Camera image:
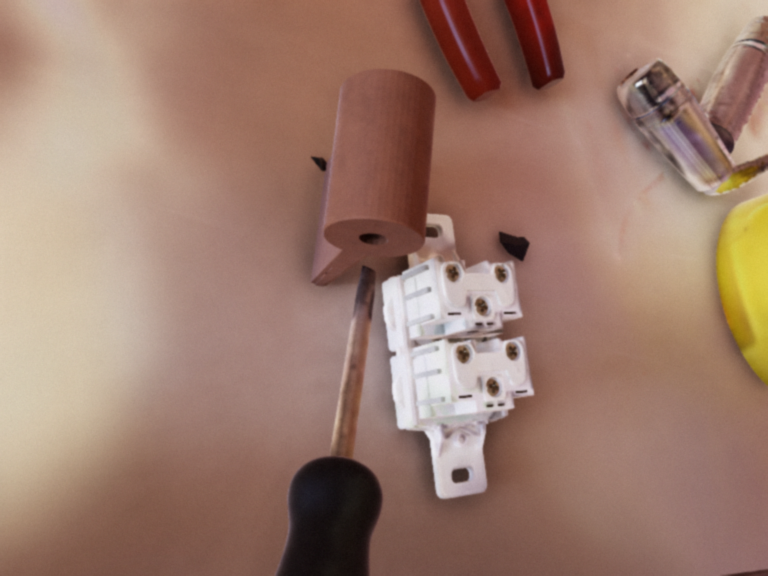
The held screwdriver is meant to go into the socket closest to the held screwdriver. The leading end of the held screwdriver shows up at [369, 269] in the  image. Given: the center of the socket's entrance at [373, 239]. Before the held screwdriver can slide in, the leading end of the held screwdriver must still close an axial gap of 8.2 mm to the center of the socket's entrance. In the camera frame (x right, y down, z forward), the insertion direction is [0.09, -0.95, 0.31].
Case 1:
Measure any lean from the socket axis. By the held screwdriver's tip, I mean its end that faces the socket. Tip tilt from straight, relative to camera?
30.5° away from the camera.
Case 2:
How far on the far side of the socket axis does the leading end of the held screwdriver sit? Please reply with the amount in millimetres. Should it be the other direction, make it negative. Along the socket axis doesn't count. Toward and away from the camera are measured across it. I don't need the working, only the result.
+0.5
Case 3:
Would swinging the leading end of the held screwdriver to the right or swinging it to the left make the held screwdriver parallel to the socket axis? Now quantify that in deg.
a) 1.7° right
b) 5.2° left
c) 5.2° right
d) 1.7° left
d
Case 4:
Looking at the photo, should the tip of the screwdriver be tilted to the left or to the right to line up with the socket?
To the left.
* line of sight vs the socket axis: 68.5°
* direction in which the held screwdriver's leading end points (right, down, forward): [0.08, -0.66, 0.75]
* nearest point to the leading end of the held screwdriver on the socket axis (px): [370, 268]
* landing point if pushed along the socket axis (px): [372, 239]
